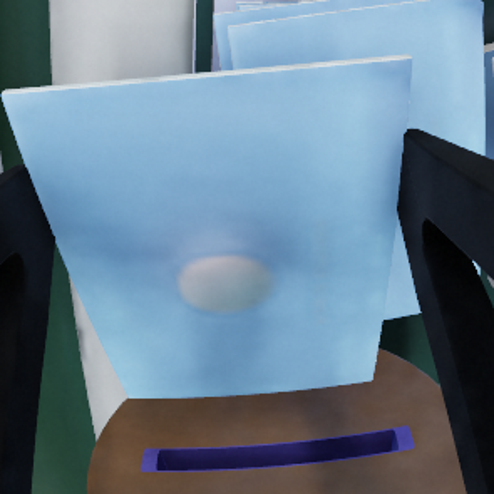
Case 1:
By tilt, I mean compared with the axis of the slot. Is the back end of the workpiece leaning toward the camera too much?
Yes
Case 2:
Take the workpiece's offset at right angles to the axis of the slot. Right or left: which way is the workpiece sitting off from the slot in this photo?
left
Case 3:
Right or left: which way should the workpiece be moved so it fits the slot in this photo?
right
